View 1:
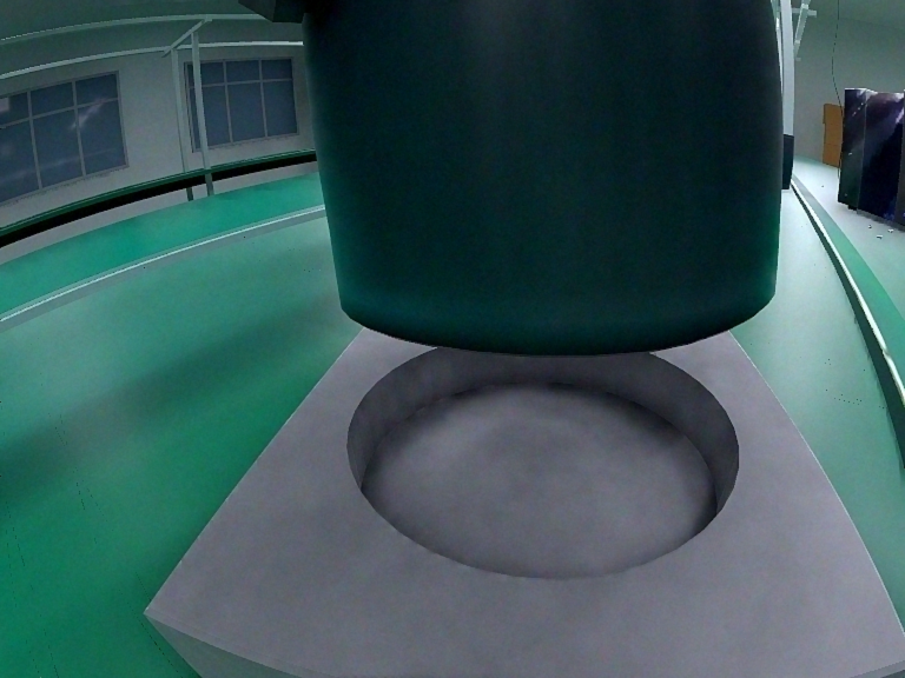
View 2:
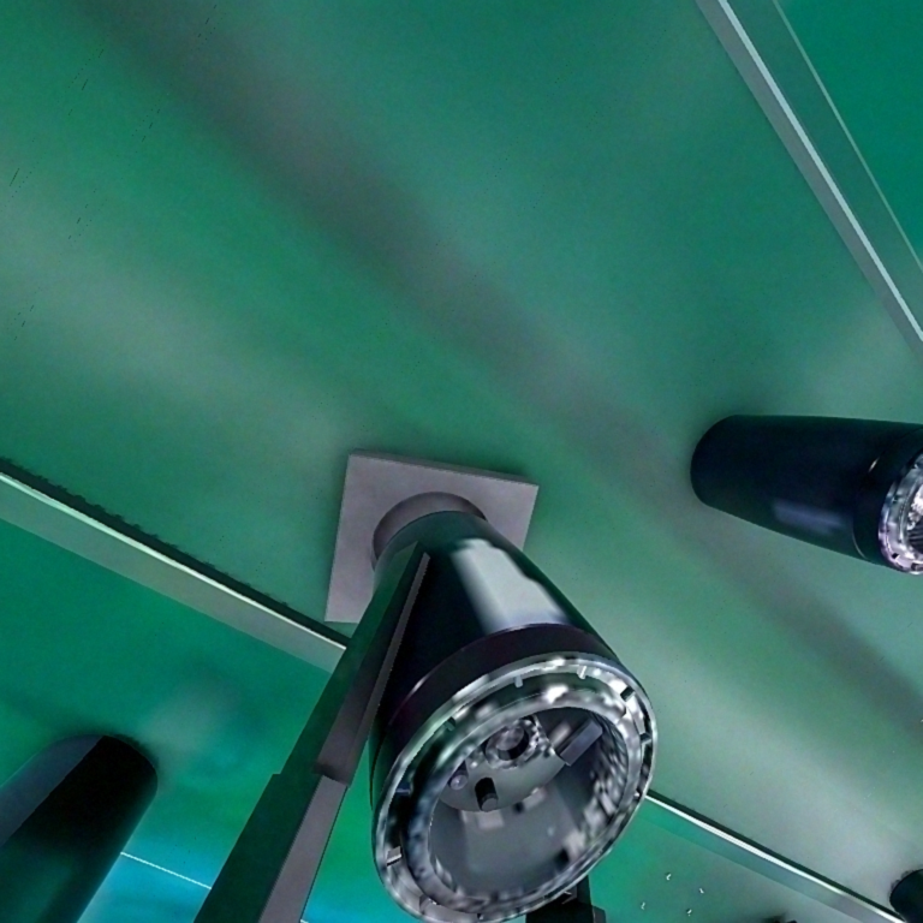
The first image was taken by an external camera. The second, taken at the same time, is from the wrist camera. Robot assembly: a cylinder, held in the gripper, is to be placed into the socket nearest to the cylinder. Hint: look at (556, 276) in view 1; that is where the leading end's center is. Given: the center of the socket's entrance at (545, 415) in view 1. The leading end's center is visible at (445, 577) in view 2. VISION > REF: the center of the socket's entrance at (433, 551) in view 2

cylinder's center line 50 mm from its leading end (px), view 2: (475, 652)
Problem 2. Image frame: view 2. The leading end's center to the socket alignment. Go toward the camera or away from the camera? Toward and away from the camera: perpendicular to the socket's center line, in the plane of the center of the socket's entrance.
toward
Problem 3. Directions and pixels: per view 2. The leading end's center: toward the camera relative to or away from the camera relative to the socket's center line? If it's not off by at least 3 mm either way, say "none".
none
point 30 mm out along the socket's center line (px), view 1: (552, 249)
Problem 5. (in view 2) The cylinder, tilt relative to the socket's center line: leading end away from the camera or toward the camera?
away
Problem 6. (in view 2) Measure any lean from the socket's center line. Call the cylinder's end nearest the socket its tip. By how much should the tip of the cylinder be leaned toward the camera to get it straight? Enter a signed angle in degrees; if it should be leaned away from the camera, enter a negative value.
1.5°
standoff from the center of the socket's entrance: 24 mm
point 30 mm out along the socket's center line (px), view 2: (438, 581)
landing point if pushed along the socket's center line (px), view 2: (440, 553)
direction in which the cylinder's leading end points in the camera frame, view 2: [-0.25, -0.15, 0.95]
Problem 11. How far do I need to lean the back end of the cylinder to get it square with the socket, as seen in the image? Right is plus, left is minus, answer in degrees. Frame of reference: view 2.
-5.8°
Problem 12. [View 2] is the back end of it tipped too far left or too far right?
right
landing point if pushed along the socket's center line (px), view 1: (550, 402)
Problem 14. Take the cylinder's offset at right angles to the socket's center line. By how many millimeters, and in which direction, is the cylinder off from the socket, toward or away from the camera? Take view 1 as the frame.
4 mm away from the camera
